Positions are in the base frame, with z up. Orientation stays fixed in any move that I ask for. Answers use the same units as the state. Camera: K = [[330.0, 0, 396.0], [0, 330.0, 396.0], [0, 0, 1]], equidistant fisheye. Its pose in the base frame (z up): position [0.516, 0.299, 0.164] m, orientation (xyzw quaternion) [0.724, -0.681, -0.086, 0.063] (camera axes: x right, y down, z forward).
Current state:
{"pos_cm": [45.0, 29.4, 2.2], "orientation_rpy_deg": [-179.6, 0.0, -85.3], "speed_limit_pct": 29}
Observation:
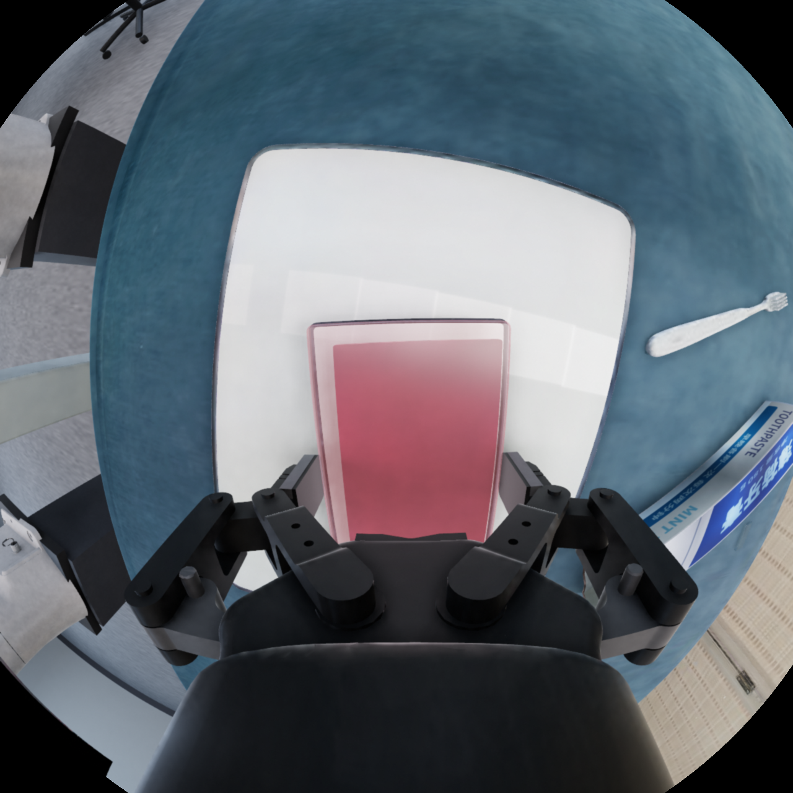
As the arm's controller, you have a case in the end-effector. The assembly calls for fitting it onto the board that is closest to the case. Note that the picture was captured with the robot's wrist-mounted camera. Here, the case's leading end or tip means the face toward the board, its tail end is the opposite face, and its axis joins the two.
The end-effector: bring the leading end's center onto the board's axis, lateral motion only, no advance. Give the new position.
[46.2, 29.7, 2.2]
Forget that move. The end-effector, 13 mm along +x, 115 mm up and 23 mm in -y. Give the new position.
[46.3, 27.1, 13.7]
